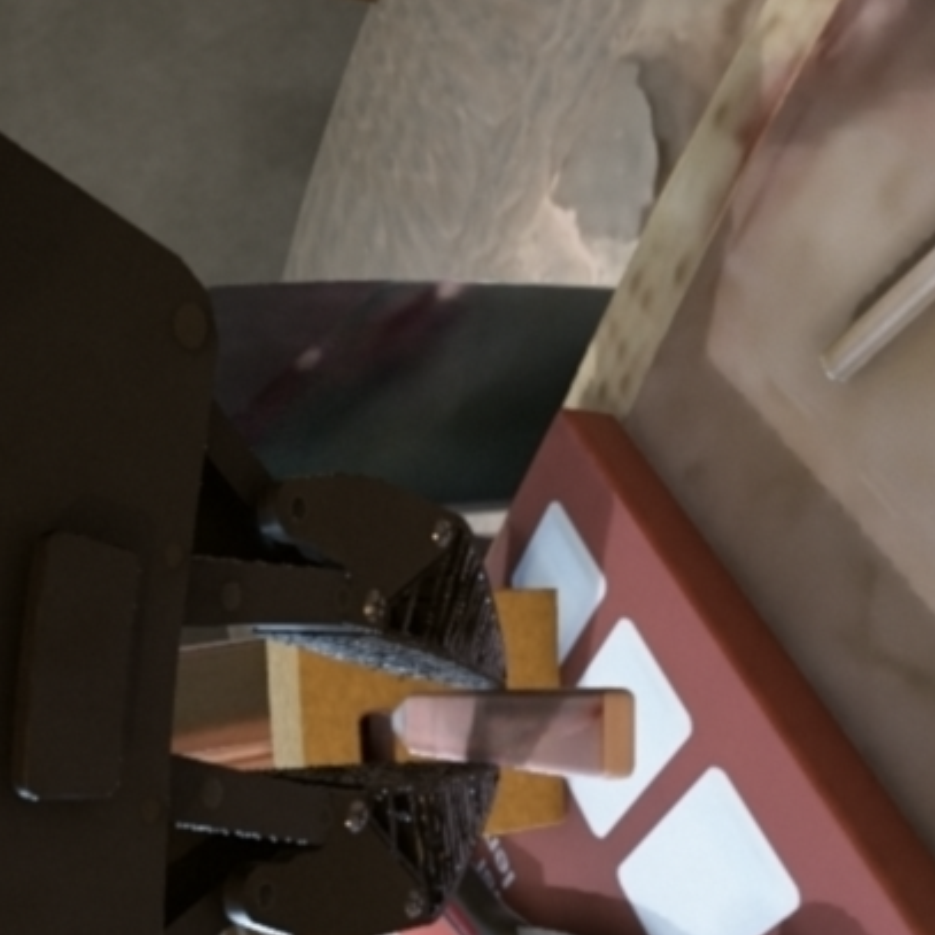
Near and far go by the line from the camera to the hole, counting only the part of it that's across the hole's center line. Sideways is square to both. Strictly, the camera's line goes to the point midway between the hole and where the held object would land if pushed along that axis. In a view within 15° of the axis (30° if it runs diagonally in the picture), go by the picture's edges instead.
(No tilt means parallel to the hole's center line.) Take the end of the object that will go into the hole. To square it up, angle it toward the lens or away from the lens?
Toward the lens
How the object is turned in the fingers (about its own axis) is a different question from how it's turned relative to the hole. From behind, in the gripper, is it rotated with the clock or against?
against
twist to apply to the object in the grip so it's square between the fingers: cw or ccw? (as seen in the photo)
cw
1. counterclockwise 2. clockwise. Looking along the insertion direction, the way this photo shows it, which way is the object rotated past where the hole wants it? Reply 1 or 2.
2
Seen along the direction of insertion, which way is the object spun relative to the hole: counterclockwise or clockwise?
It's spun clockwise.
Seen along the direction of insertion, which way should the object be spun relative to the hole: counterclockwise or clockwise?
It should be spun counterclockwise.
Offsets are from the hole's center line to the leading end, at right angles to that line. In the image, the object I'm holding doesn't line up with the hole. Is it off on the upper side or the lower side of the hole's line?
upper
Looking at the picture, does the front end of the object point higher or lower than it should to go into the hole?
lower
